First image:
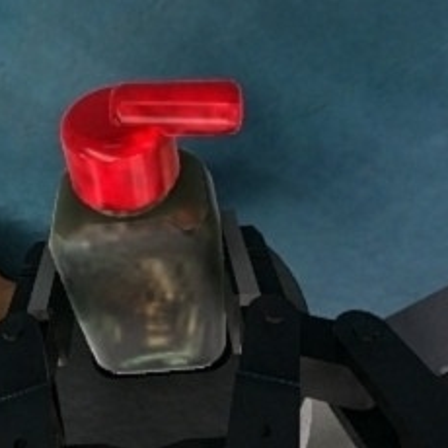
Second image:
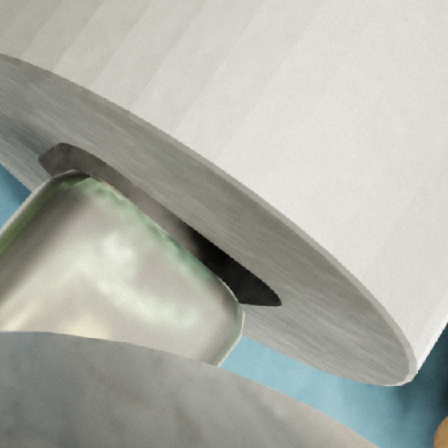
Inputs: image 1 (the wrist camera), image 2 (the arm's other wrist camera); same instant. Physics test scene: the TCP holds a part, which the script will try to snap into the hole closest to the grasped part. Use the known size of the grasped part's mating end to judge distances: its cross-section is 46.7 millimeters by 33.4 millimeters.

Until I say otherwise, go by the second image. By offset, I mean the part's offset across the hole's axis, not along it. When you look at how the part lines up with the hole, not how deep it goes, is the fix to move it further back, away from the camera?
Yes
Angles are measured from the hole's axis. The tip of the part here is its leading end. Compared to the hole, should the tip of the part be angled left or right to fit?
Left.
